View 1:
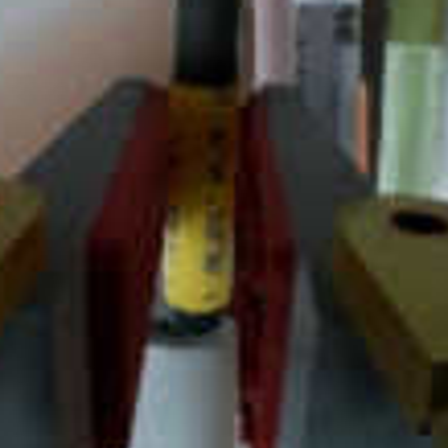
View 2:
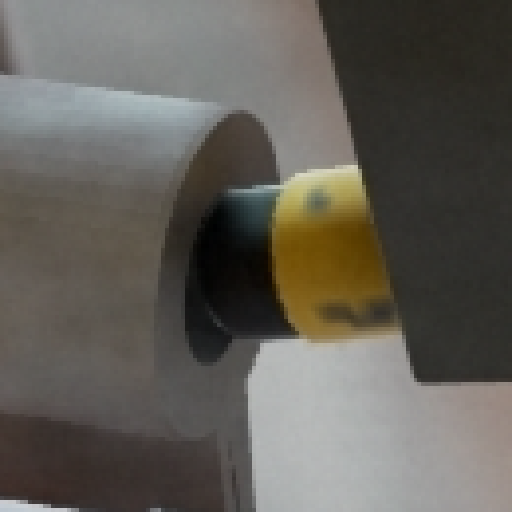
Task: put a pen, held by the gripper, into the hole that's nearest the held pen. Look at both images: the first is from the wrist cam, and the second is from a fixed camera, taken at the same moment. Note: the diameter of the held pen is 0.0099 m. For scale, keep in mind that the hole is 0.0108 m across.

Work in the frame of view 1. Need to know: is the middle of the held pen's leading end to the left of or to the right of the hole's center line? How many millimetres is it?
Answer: right, 2.3 mm
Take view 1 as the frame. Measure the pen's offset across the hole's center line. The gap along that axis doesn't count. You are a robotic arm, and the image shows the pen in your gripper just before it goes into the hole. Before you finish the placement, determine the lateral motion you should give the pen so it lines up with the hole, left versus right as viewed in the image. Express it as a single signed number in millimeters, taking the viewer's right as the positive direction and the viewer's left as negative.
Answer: -2.3 mm
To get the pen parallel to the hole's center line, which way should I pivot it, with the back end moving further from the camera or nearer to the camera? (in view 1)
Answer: further
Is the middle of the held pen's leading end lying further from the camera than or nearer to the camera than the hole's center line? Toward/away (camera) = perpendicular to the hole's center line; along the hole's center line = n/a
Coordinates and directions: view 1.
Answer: nearer
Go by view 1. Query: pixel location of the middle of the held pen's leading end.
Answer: [196, 324]
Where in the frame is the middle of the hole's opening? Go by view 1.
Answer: [181, 327]
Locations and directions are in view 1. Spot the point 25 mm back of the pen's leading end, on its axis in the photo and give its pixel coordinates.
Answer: [201, 181]
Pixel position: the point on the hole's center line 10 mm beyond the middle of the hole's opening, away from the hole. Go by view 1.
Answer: [183, 268]
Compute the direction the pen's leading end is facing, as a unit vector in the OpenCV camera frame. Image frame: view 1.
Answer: [-0.04, 0.90, 0.43]
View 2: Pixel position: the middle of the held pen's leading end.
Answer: [225, 269]
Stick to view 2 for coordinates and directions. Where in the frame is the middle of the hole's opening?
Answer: [220, 275]
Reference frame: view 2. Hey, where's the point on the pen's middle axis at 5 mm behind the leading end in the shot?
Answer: [302, 260]
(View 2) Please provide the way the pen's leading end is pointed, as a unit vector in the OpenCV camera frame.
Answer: [-0.94, 0.13, 0.33]
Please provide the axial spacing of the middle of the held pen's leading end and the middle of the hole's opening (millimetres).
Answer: 1.3 mm
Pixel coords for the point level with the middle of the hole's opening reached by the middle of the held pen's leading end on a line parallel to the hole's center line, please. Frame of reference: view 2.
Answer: [204, 266]
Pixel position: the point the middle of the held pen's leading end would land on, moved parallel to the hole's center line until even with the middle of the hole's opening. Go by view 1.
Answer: [195, 331]
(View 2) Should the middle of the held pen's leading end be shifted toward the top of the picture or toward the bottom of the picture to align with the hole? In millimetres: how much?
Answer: down, 0.4 mm
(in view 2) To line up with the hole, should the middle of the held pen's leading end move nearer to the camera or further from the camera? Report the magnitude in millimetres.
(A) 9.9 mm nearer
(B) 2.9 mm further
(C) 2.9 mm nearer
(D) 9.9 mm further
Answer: B
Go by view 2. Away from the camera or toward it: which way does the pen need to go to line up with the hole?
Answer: away
